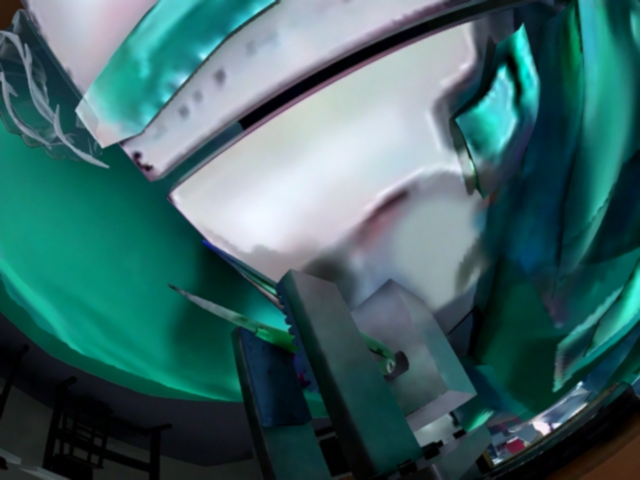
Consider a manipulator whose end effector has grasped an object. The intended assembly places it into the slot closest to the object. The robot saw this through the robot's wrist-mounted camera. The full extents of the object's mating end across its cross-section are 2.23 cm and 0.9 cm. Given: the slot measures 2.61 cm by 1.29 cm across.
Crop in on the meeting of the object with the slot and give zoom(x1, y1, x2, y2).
zoom(330, 310, 430, 410)
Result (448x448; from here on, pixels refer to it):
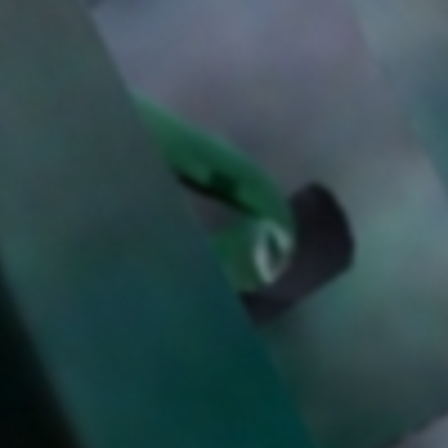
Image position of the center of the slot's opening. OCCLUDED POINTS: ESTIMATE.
[262, 270]
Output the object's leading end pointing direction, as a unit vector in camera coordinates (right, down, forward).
[0.72, 0.52, 0.46]
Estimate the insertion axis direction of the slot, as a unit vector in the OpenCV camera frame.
[0.72, 0.46, 0.52]
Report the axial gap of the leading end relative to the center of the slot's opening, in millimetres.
3.1 mm
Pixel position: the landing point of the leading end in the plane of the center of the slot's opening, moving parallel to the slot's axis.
[279, 256]
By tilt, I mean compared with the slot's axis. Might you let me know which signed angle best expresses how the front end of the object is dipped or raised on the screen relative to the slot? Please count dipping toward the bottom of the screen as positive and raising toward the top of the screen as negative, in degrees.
+4°
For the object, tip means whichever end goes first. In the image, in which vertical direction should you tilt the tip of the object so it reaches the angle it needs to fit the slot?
Up
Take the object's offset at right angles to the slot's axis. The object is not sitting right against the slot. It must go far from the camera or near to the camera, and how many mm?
Far from the camera, by 1.8 mm.
